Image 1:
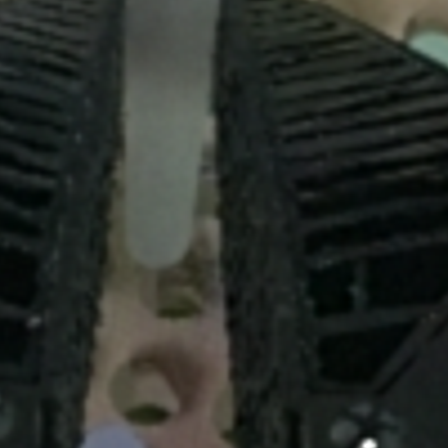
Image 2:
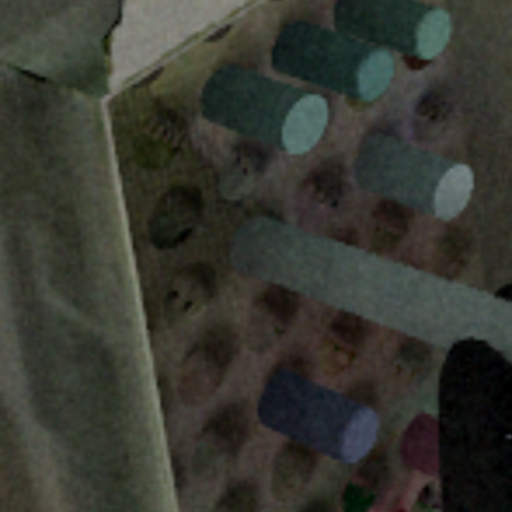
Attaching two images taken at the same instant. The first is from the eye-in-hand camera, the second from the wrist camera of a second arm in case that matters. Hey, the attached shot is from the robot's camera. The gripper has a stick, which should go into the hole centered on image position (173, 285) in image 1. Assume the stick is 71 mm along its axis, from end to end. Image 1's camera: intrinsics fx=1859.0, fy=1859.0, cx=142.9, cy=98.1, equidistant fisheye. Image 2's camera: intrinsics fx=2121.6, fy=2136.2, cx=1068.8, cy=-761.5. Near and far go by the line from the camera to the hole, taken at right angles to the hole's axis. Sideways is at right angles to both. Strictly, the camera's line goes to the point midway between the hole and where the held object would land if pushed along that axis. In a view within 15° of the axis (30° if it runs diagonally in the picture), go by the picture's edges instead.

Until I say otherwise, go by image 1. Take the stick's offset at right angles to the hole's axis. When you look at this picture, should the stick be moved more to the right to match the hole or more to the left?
right
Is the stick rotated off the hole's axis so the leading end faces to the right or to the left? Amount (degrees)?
2° left
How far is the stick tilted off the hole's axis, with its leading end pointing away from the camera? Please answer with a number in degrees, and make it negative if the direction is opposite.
0
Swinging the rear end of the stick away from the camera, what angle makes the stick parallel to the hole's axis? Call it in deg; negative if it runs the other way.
0
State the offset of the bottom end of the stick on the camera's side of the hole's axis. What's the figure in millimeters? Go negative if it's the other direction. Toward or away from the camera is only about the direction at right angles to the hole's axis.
-4.8
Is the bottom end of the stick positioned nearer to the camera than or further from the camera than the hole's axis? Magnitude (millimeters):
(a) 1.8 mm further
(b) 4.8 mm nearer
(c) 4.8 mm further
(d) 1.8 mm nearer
c
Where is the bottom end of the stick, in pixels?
(157, 238)
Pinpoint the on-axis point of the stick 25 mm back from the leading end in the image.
(163, 150)
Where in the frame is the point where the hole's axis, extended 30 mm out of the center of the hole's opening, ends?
(174, 185)
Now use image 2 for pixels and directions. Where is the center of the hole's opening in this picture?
(255, 247)
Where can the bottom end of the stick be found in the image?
(248, 241)
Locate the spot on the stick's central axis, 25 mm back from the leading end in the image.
(365, 284)
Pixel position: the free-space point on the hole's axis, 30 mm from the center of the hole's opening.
(390, 304)
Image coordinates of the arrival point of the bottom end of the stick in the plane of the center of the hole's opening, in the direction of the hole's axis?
(235, 235)
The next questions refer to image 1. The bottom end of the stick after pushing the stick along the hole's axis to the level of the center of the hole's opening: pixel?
(157, 248)
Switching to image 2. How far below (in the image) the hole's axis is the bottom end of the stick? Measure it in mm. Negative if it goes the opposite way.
-0.4
